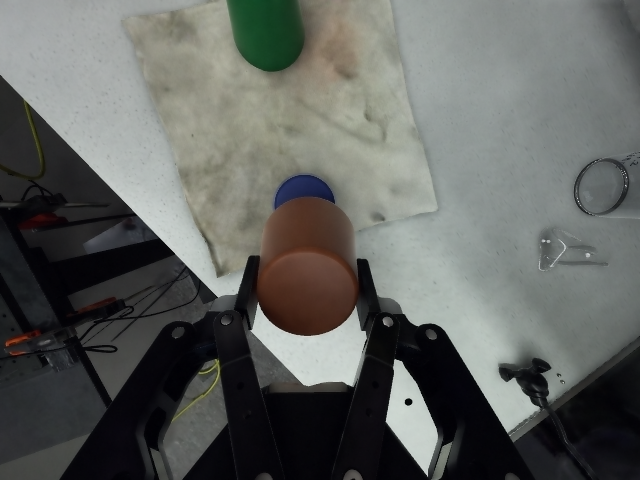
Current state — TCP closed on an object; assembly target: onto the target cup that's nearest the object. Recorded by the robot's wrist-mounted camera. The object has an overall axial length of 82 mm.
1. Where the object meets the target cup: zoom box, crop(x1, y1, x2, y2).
crop(190, 120, 420, 350)
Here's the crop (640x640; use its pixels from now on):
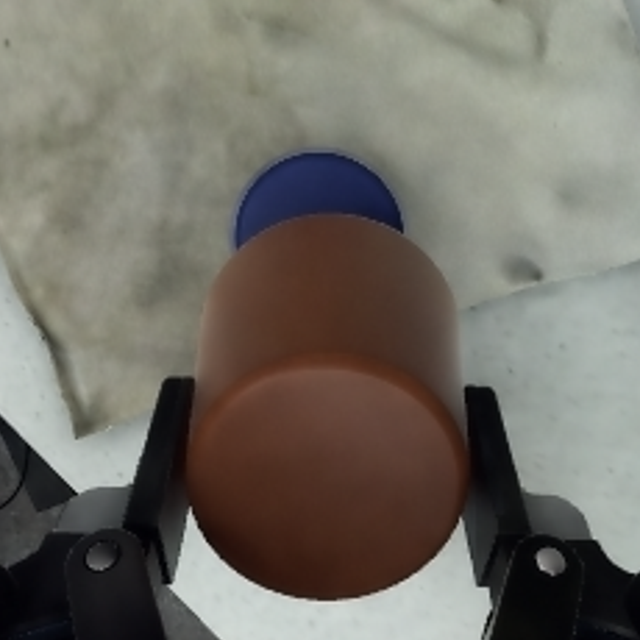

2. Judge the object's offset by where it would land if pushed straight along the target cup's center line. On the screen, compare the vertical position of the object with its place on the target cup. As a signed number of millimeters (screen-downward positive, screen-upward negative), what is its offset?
+31.0 mm

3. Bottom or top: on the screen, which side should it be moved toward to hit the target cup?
top

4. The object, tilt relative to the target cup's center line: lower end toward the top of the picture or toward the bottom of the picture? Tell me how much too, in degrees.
11° up

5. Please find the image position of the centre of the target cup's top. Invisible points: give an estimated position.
[320, 238]

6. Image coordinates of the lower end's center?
[331, 341]

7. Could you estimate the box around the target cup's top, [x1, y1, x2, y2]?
[235, 155, 403, 320]

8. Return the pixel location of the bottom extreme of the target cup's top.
[320, 321]

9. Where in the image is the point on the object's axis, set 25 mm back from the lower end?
[330, 373]

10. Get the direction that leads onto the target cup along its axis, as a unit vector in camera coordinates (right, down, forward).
[-0.06, -0.14, 0.99]

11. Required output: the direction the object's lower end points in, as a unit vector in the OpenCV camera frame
[-0.04, -0.33, 0.94]

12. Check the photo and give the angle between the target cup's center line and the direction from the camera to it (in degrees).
0

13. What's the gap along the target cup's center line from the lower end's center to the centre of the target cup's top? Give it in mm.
Unclear from nearly end-on: roughly 0 to 18 mm. A look from the side would settle it.

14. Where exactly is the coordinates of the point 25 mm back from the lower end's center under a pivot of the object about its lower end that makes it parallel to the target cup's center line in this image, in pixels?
[332, 355]

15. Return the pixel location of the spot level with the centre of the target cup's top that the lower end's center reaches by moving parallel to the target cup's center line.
[330, 336]
